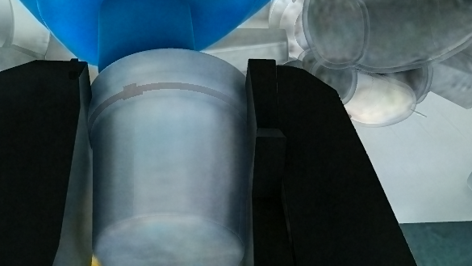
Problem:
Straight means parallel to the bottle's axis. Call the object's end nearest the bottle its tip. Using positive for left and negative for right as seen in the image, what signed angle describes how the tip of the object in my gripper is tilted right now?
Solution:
-4°
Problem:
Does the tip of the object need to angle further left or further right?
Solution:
Further left
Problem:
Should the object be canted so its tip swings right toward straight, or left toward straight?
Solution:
Left
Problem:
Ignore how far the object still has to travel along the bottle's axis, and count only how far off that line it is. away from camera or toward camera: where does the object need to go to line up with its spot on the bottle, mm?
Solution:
away from camera, 1.6 mm
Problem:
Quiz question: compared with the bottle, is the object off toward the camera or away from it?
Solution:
Toward it
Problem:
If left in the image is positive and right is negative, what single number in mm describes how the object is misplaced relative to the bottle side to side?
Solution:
-3.5 mm
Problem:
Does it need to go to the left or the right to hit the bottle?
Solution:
left
